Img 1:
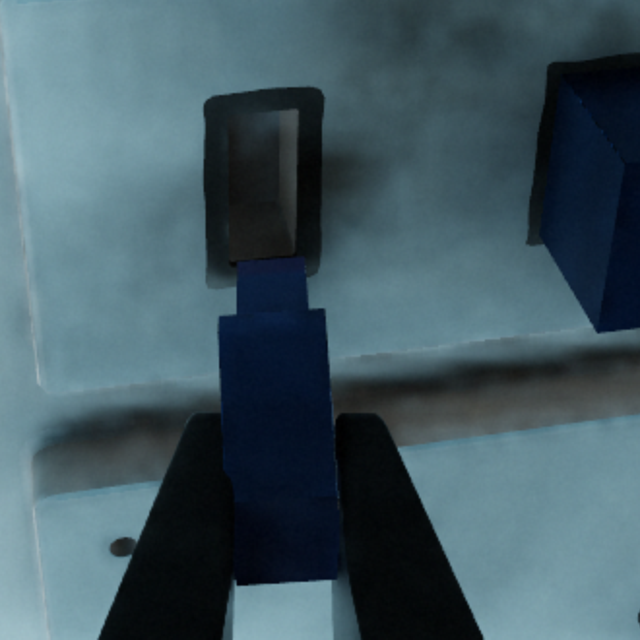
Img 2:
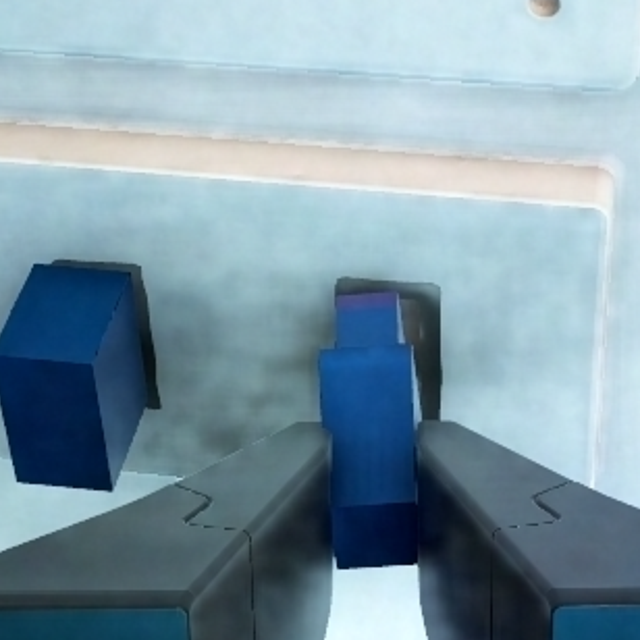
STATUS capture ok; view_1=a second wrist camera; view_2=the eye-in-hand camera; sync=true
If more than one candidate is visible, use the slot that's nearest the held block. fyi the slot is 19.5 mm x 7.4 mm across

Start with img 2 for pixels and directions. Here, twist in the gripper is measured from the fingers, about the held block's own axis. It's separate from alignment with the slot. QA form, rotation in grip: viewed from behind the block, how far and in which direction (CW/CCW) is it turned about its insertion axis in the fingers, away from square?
6° CCW

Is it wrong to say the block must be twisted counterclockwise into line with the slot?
Yes

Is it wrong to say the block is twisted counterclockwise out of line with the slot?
No

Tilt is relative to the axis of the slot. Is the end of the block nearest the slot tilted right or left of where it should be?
left

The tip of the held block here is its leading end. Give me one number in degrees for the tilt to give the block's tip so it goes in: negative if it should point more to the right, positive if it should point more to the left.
-9°

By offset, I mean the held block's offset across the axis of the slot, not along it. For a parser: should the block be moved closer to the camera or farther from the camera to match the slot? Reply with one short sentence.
It should be moved farther from the camera.
